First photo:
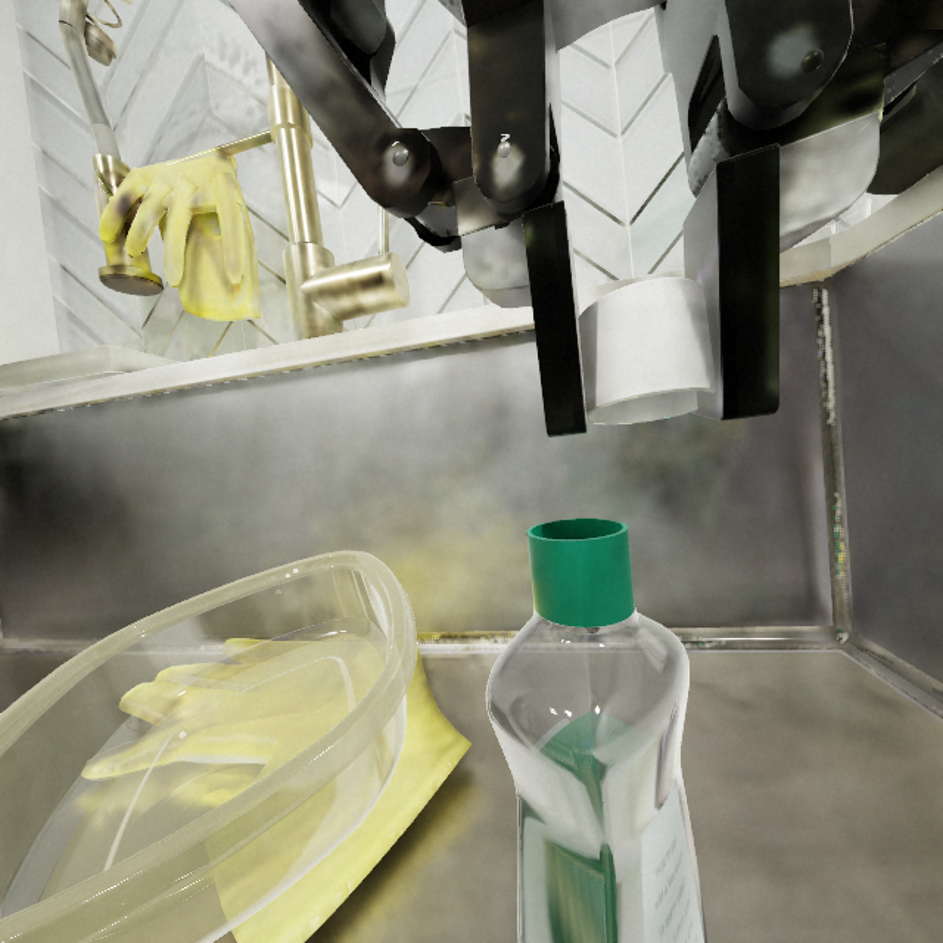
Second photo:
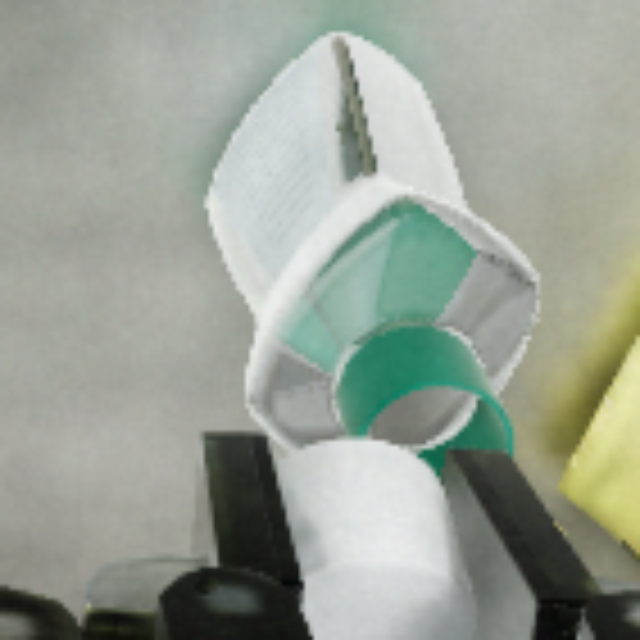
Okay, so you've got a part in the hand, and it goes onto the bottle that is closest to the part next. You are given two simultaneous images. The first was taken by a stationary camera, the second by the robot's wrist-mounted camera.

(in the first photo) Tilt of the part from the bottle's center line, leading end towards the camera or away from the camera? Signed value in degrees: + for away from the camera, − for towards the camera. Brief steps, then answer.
If it were straight, the part would be seen about 93° from end-on
It's seen about 102° from end-on
Its tail end leans 102 - 93 = 9° away from the camera, so its leading end points towards the camera
Answer: -9
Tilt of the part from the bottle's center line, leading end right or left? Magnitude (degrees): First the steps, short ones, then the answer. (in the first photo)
Leading end at (648, 409)
10 mm back along its center line: (641, 357)
If it were straight, that would be at (643, 354)
The difference has a component of 1.2 px left
At about 6.05 px/mm, that's 1.2 / 6.05 = 0.2 mm
Its tail end leans asin(0.2 / 10) = 1° that way, so its leading end points right
Answer: 1° right
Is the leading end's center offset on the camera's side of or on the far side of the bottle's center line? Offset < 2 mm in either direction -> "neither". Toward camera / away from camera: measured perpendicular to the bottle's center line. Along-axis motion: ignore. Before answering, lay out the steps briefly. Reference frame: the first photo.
The first photo: leading end at (648, 409), bottle at (575, 528)
The second photo: leading end at (343, 518), bottle at (434, 452)
Let g be the gap along the axis, d the offset away from the first photo's camera, and s the offset to the right in the first photo
s ≈ 15.2 mm
In the first photo it looks 20.6 mm out along the axis: 0.97 g + 0.22 d - 0.02 s = 20.6
In the second photo it looks 3.3 mm out along the axis: 0.53 g + 0.75 d - 0.41 s = 3.3
Solving: g = 22.2 mm, d = -3.0 mm
Answer: Camera's side
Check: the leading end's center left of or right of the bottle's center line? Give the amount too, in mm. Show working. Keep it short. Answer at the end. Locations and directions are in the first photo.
Leading end at (648, 409), bottle at (575, 528)
Gap along the axis ≈ 22.2 mm
Pushed straight on, it lands at (658, 529)
Its miss has a component of 82.7 px right
Scale that way ≈ 5.43 px/mm
Offset = 82.7 / 5.43 = 15.2 mm
Answer: 15.2 mm right
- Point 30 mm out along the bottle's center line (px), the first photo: (561, 382)
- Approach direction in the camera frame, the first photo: [0.11, 0.99, 0.05]
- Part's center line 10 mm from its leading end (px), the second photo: (356, 582)
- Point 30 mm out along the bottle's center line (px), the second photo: (489, 590)
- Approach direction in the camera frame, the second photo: [-0.02, -0.40, 0.91]
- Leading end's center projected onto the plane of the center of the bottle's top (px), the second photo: (317, 423)
